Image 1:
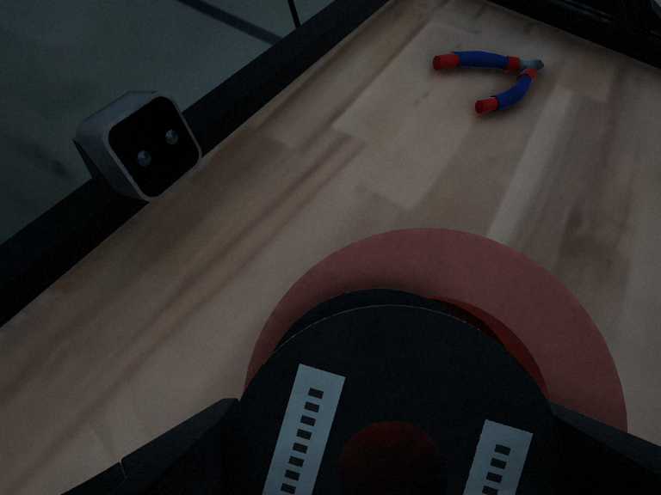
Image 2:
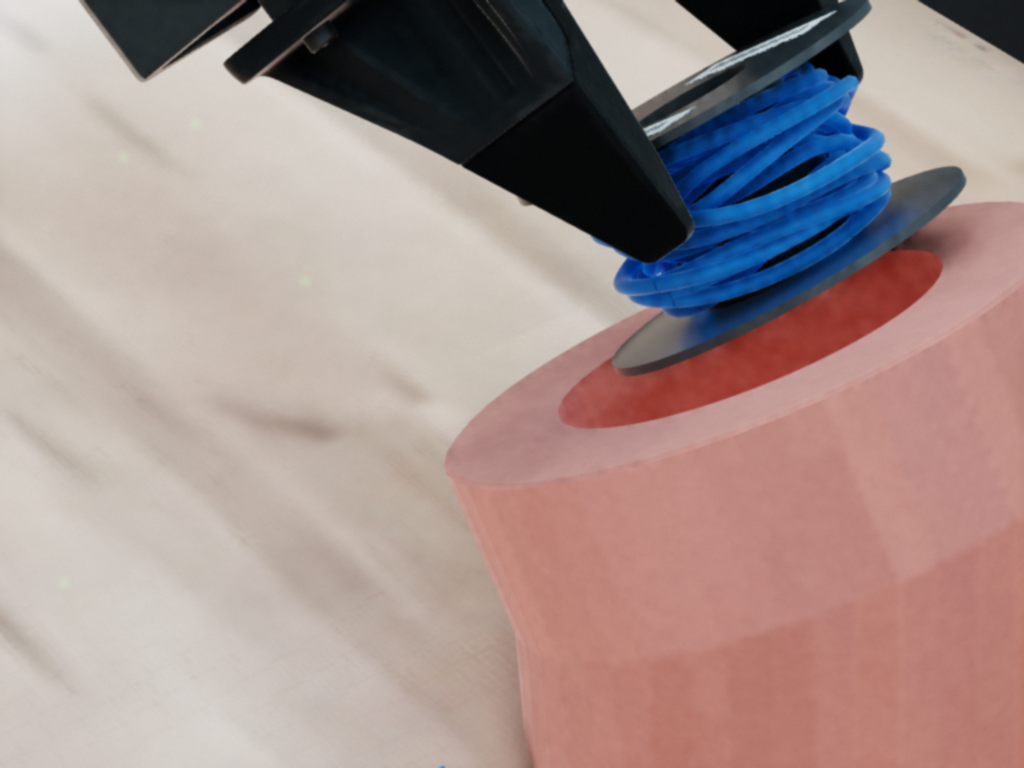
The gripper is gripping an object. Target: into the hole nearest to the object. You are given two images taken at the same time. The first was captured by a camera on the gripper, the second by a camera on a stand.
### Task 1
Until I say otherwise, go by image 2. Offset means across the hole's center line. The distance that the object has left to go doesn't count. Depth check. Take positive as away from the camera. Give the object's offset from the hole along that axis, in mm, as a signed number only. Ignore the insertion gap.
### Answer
+11.7

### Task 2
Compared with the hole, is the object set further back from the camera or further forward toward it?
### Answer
Further back

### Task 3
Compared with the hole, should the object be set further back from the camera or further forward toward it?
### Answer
Further forward

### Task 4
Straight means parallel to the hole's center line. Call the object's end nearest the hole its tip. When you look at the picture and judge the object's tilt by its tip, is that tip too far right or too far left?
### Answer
The tip is too far right.

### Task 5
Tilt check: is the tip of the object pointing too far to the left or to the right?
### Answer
right

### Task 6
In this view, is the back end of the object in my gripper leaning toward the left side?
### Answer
Yes

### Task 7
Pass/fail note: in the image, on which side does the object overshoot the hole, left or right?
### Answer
Right

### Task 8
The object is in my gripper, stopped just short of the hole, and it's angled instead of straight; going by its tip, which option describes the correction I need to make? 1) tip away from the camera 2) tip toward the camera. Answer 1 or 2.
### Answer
1

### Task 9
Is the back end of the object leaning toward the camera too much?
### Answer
No
